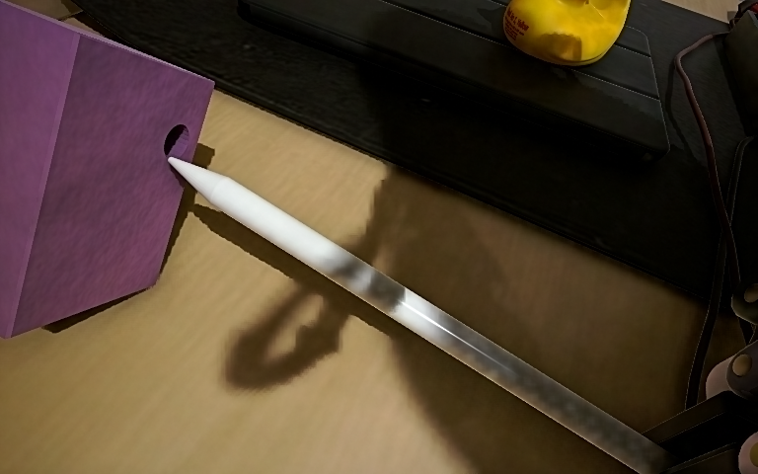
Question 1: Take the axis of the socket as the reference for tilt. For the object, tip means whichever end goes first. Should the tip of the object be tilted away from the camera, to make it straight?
Yes
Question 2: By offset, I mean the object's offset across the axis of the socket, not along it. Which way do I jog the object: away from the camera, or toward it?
away
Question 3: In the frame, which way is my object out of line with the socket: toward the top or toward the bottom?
bottom
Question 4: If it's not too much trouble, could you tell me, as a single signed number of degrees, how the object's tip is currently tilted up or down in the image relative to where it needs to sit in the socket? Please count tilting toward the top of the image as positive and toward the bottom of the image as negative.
+9°
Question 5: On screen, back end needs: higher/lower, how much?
Higher, 9°
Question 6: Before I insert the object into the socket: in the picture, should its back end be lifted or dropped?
Lifted
